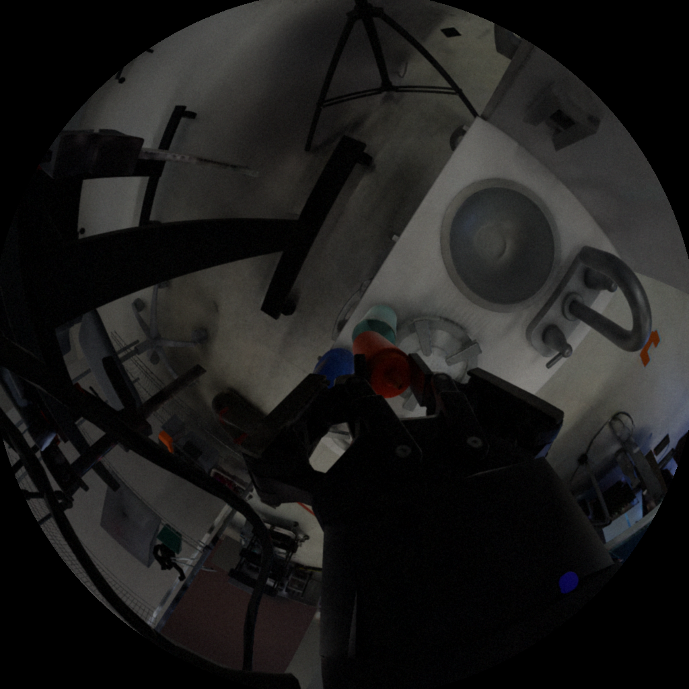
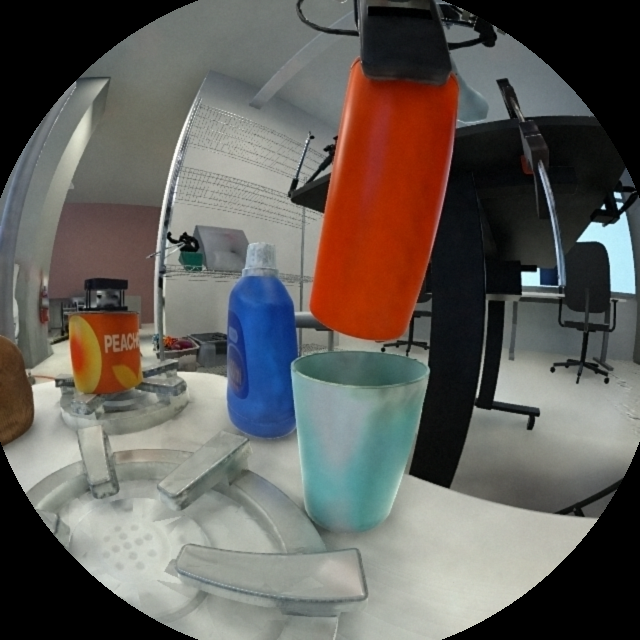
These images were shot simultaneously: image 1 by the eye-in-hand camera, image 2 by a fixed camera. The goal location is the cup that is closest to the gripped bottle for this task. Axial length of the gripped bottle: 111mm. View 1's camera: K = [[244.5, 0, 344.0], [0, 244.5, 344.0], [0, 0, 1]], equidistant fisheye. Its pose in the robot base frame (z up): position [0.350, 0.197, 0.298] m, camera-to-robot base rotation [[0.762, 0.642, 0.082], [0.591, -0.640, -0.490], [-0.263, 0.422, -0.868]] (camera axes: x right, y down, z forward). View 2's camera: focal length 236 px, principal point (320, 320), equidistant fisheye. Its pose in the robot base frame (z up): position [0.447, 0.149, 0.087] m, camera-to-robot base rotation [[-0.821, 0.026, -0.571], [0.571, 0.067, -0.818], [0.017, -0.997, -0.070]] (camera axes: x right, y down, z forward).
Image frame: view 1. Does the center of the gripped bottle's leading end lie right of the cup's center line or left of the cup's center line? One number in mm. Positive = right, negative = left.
-1
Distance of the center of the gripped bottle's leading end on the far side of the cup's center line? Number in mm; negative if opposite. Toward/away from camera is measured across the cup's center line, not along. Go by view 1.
2
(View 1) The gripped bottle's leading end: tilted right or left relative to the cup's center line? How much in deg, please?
Left, 13°
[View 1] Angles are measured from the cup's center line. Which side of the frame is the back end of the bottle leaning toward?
Right
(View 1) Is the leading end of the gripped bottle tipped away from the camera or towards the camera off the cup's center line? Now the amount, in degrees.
Away, 20°
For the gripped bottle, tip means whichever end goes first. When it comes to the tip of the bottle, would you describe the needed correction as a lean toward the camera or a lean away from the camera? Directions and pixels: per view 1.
Toward
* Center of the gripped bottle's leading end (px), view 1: (369, 347)
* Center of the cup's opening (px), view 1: (373, 339)
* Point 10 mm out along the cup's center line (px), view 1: (372, 343)
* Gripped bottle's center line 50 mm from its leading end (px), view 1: (379, 360)
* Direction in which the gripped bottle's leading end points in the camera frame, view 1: [-0.06, -0.19, 0.98]
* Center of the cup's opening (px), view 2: (360, 363)
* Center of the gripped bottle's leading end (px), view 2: (358, 315)
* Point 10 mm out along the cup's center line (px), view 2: (362, 334)
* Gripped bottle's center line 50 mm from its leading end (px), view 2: (391, 166)
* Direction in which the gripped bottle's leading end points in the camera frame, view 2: [-0.17, 0.89, 0.43]
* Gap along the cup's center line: 16 mm
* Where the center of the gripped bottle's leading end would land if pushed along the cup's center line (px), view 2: (356, 362)
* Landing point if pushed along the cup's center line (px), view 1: (372, 340)
